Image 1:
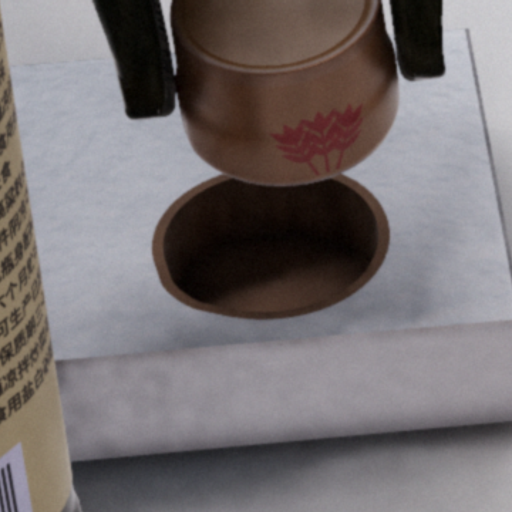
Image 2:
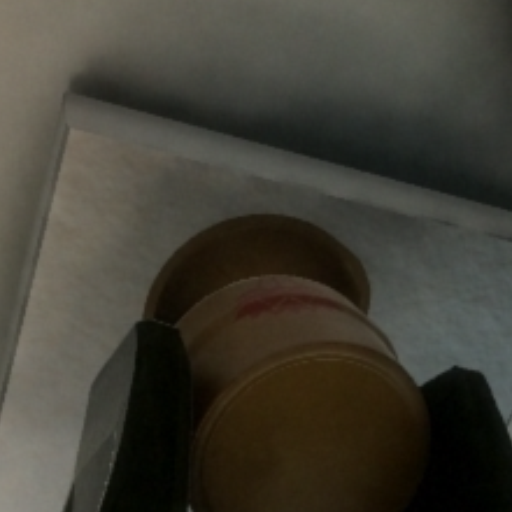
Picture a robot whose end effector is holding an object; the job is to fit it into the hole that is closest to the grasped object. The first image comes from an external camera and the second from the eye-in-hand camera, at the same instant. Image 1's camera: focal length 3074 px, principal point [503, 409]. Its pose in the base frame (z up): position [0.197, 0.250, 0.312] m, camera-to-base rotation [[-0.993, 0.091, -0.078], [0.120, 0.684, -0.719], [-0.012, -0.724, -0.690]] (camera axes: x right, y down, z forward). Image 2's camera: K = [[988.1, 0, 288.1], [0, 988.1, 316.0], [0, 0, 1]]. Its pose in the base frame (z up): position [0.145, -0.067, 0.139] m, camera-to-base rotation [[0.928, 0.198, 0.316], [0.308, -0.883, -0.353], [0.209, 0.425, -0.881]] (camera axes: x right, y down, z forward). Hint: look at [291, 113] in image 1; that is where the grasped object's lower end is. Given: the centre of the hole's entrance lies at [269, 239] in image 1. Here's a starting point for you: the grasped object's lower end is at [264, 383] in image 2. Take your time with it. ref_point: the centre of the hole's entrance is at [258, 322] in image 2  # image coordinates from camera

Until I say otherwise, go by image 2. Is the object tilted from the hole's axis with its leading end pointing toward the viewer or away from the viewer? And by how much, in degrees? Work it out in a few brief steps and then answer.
Leading end at [264, 383]
20 mm back along its center line: [307, 452]
If it were straight, that would be at [295, 461]
The difference has a component of 3.3 px toward the viewer
At about 6.61 px/mm, that's 3.3 / 6.61 = 0.5 mm
Its rear end leans asin(0.5 / 20) = 1° that way, so its leading end points away from the viewer
Answer: 1° away

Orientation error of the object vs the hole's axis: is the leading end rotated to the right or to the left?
Left

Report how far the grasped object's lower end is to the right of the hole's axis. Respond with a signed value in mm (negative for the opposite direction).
-2.7

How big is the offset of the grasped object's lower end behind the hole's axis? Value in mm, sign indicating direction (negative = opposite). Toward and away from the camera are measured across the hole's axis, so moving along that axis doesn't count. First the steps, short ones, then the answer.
Image 2: leading end at [264, 383], hole at [258, 322]
Image 1: leading end at [291, 113], hole at [269, 239]
Let g be the gap along the axis, d the offset away from image 2's camera, and s the offset to the right in image 2
s ≈ -2.7 mm
In image 2 it looks 8.3 mm out along the axis: 0.47 g + 0.88 d + 0.02 s = 8.3
In image 1 it looks 19.1 mm out along the axis: 0.76 g + 0.51 d - 0.4 s = 19.1
Solving: g = 27.0 mm, d = -4.9 mm
Answer: -4.9
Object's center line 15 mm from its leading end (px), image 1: [280, 40]
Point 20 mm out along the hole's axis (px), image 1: [261, 142]
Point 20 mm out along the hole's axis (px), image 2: [283, 379]
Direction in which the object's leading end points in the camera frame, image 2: [-0.29, -0.37, 0.88]
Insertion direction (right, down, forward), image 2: [-0.21, -0.43, 0.88]
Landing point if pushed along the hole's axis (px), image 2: [234, 305]
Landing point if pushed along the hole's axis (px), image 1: [301, 245]

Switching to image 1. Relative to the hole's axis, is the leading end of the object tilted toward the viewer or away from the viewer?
Away

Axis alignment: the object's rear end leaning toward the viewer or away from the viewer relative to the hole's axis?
Toward

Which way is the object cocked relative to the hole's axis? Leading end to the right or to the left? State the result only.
Right

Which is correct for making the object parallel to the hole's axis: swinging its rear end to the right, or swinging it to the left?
Right
